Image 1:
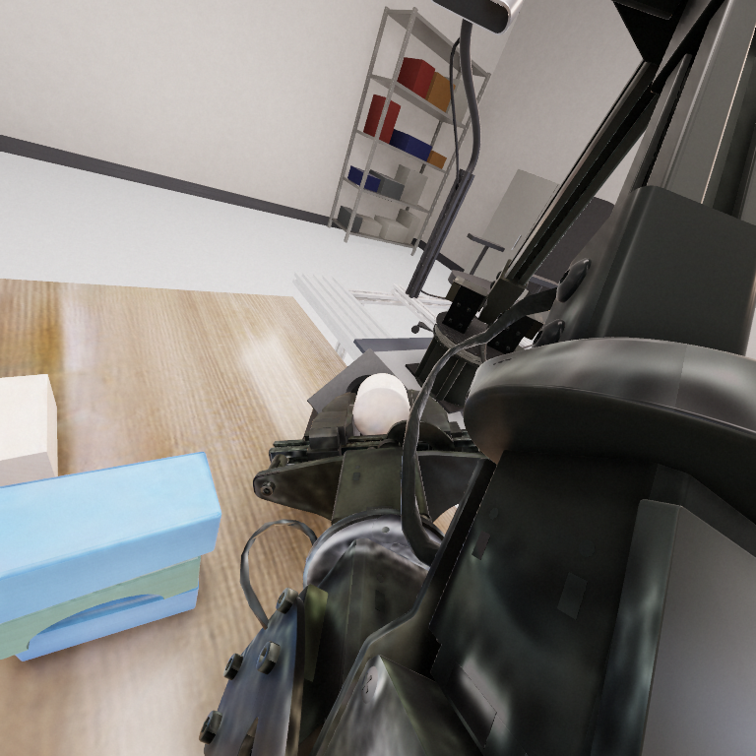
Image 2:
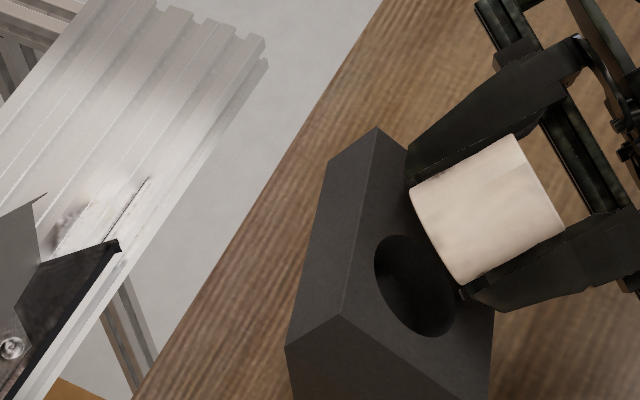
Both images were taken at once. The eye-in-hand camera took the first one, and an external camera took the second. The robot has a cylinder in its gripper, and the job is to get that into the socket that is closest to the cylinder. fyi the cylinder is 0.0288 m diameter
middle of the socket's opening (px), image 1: (368, 398)
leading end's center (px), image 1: (382, 397)
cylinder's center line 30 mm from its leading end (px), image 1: (381, 414)
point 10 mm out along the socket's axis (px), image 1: (368, 394)
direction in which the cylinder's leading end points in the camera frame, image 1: [0.02, -0.23, 0.97]
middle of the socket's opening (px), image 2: (415, 285)
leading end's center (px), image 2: (435, 237)
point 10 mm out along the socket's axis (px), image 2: (442, 269)
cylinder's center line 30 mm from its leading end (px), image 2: (536, 182)
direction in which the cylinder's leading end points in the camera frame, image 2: [-0.86, 0.48, 0.16]
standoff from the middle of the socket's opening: 11 mm
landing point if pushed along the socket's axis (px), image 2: (405, 256)
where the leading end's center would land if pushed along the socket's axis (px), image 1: (382, 400)

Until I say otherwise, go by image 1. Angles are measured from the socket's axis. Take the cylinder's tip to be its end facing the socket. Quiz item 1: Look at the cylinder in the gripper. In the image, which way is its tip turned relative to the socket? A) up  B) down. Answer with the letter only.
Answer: A

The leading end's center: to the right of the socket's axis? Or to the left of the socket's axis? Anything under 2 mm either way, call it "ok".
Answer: right

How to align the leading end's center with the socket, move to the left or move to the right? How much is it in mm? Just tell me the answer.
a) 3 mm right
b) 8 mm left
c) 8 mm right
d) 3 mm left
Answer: b

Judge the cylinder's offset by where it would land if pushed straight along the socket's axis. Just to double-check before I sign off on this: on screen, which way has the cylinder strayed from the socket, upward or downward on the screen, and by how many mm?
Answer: Downward, 2 mm

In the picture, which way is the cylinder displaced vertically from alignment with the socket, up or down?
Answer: Down
